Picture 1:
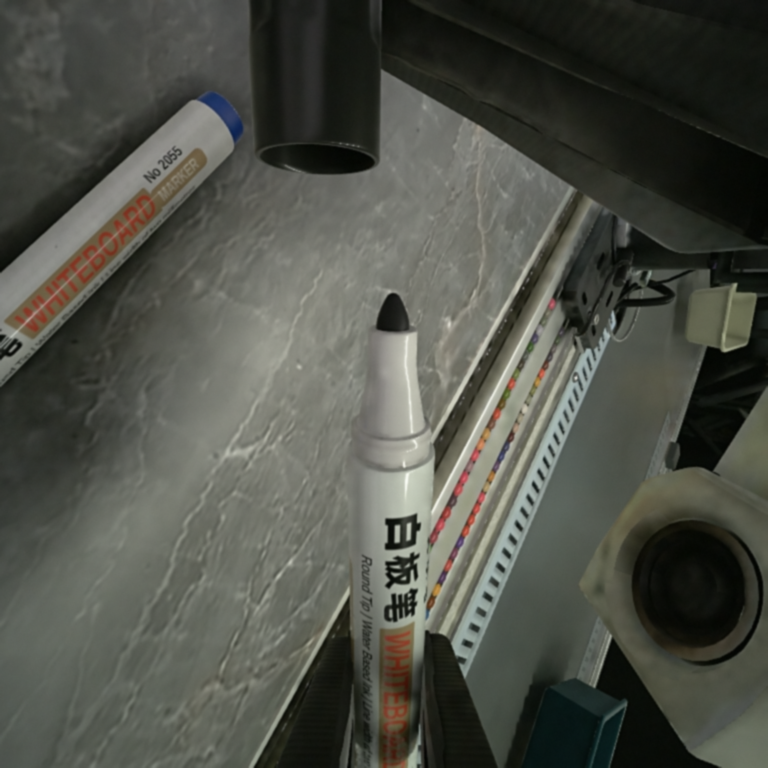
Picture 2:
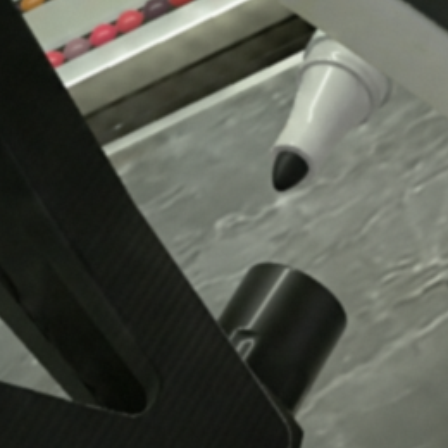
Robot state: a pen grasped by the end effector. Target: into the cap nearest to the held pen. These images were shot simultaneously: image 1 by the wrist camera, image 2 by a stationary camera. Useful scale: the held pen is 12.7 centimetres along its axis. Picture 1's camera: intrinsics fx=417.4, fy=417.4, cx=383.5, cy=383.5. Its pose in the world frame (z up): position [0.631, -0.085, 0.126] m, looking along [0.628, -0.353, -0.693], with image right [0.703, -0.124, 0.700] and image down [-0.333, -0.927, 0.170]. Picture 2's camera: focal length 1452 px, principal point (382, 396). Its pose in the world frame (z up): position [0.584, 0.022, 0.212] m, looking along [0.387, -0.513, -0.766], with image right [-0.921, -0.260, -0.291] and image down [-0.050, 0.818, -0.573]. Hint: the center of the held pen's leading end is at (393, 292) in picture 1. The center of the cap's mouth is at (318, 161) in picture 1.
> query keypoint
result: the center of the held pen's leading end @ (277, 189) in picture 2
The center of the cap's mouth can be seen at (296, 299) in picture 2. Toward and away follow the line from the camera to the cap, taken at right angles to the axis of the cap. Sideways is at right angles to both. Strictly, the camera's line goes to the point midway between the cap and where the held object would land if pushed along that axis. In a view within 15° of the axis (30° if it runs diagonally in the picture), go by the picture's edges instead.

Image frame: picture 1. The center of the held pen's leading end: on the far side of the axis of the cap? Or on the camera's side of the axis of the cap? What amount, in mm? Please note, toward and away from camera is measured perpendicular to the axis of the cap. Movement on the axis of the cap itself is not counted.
5 mm to the far side

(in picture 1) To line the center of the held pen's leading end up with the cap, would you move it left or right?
Left

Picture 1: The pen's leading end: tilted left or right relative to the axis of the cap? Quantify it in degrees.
1° left

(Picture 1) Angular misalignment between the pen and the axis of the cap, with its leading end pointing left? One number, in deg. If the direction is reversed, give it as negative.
+1

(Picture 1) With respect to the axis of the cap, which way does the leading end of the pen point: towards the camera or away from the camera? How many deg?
6° towards
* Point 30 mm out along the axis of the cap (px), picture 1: (323, 410)
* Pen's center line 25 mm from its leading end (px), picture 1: (390, 454)
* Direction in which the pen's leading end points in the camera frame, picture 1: [0.01, -0.94, -0.35]
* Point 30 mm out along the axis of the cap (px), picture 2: (397, 130)
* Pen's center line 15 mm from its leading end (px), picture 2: (322, 114)
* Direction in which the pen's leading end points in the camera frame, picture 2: [-0.37, 0.75, -0.54]
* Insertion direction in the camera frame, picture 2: [-0.42, 0.78, -0.45]
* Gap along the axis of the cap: 15 mm
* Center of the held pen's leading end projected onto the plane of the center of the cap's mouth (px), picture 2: (224, 273)
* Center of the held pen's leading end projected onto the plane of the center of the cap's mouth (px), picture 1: (395, 172)

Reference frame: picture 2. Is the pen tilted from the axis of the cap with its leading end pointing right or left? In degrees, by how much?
1° right
